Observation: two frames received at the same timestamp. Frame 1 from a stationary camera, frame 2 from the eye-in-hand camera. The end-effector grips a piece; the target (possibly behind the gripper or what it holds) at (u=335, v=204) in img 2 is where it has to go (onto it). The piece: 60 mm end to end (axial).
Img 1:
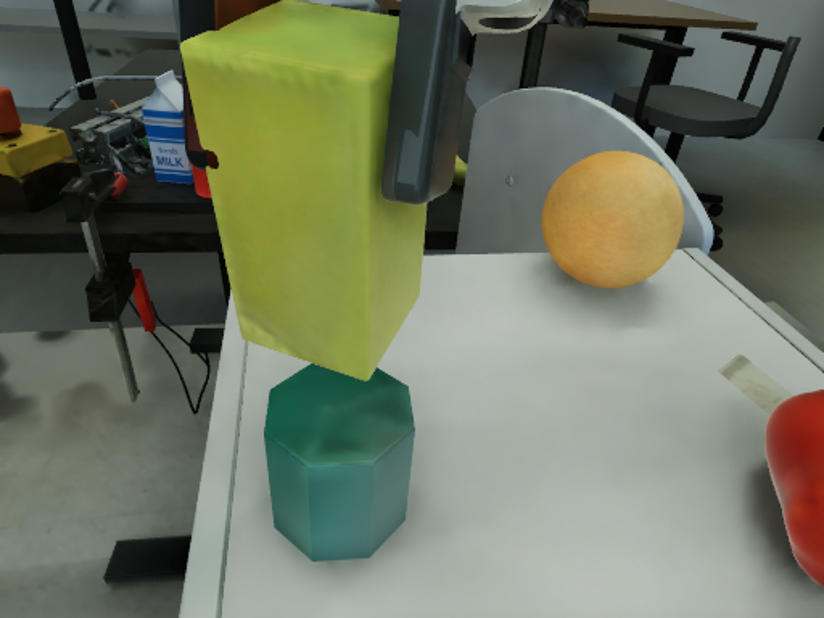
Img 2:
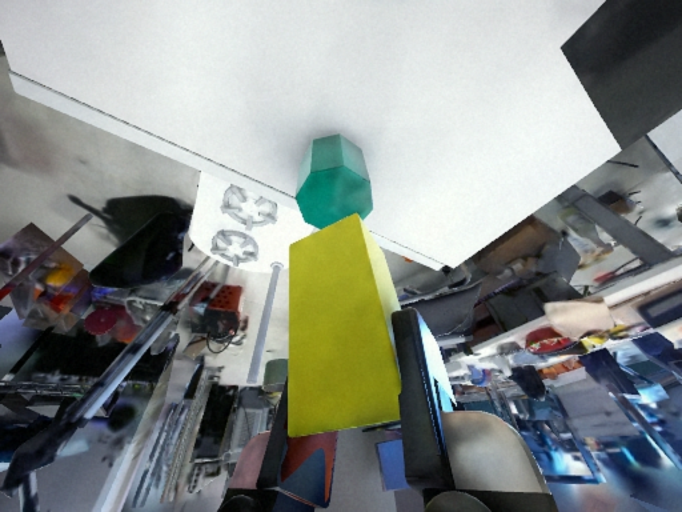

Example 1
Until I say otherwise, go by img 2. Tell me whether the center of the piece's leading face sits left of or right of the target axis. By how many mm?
0.4 mm right
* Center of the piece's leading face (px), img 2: (339, 248)
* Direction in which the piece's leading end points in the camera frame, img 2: [-0.13, -0.79, 0.60]
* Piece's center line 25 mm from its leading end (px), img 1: (330, 223)
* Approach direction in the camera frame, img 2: [-0.05, -0.73, 0.68]
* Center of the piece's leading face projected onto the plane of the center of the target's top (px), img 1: (336, 411)
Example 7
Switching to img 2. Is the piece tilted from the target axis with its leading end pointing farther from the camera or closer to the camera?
Closer
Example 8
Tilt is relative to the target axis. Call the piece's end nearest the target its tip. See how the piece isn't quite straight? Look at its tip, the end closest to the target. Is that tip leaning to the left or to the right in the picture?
Left
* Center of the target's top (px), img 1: (340, 407)
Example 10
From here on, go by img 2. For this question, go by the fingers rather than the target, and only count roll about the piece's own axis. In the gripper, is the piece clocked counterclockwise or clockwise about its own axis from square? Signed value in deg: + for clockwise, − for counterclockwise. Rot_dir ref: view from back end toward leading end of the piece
5
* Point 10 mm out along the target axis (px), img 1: (340, 378)
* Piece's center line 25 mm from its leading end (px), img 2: (348, 303)
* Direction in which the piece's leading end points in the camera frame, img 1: [-0.05, 0.74, 0.67]
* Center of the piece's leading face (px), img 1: (335, 317)
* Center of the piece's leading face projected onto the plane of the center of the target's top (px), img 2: (336, 207)
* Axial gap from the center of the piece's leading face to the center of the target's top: 29.6 mm
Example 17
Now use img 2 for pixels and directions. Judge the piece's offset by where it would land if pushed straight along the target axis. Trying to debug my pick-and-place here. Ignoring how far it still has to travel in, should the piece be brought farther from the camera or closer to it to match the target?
Closer
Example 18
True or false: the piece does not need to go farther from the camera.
True
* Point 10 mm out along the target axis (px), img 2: (336, 216)
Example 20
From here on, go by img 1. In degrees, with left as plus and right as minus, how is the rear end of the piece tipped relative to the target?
+2°
